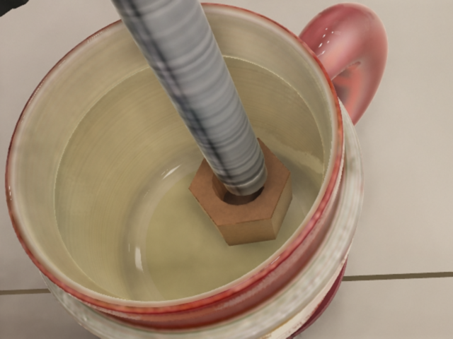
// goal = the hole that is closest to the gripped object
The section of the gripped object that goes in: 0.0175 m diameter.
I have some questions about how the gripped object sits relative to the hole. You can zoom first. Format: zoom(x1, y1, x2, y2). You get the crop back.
zoom(150, 70, 350, 270)
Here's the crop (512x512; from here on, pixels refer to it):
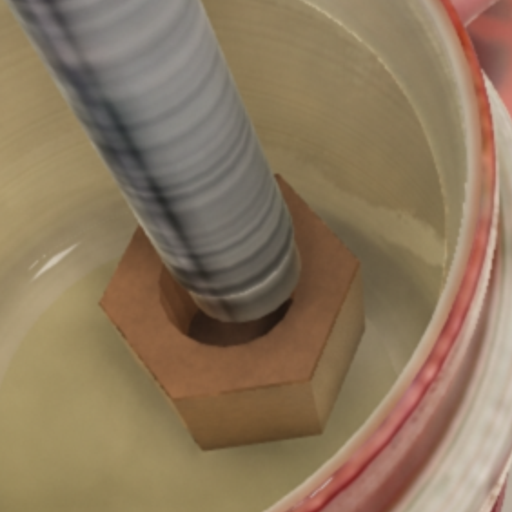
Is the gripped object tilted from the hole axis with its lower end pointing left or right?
Right
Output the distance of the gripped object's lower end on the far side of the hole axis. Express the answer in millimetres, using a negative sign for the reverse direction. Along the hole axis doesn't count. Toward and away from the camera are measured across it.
-1.8
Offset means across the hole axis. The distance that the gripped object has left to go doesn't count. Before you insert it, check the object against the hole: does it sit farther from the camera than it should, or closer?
Closer
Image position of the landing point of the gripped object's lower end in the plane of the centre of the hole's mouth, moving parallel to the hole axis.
[250, 285]
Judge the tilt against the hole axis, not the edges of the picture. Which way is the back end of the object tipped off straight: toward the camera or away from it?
The back end is tipped away from the camera.
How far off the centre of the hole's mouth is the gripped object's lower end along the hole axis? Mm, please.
2.0 mm
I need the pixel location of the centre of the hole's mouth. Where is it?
[227, 281]
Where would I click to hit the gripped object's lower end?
[248, 280]
